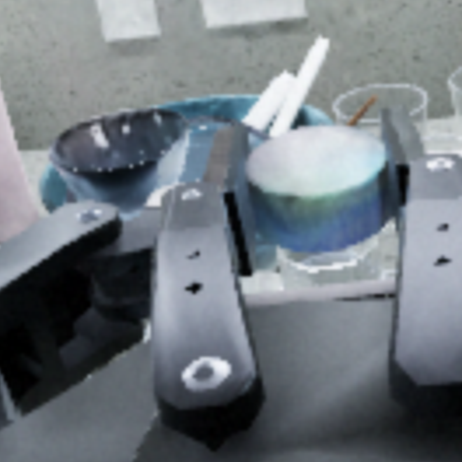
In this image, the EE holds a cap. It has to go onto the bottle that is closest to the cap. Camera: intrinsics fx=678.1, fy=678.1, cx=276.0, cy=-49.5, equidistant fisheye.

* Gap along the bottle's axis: 19.2 mm
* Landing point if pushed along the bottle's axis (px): (331, 273)
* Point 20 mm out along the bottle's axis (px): (317, 178)
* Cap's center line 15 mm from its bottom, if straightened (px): (315, 156)

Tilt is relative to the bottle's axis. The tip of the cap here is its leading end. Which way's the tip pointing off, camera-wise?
Away from the camera.

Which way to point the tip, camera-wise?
Toward the camera.
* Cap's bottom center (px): (323, 210)
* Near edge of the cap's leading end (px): (329, 253)
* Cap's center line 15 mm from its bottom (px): (316, 157)

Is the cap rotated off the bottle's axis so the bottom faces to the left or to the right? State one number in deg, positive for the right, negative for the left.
-1

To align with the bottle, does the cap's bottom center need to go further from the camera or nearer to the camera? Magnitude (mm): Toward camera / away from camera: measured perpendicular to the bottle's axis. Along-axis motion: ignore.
Further, 15.2 mm

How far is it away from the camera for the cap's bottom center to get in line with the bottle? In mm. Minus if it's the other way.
15.2
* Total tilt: 3°
